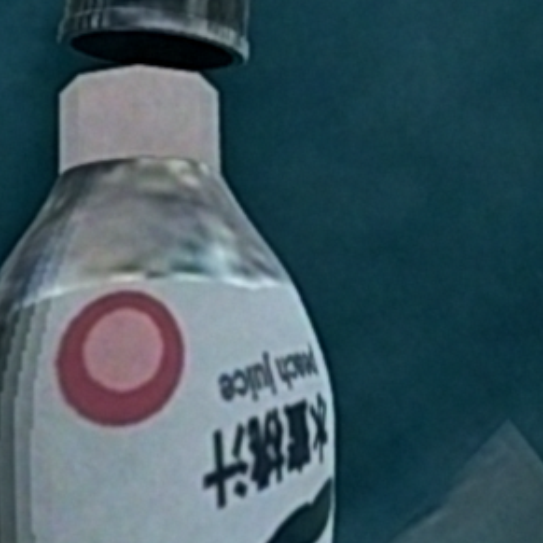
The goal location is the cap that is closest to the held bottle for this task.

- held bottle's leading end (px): (138, 91)
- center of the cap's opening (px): (152, 51)
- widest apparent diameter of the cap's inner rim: 166 px
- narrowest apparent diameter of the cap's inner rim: 37 px
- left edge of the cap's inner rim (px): (69, 44)
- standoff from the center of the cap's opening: 7.5 mm
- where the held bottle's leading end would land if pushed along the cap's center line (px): (143, 52)
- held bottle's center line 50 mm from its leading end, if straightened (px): (110, 360)

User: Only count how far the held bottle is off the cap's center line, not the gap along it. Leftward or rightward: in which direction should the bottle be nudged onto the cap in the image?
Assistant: Rightward

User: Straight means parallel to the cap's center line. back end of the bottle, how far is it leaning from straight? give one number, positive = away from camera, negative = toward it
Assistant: -8°

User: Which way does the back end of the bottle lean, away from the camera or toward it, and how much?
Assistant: Toward the camera, 8 degrees.

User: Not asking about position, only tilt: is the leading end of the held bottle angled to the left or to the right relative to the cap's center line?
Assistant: left

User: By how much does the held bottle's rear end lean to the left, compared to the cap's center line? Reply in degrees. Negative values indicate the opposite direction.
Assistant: -7
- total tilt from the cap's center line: 10 degrees
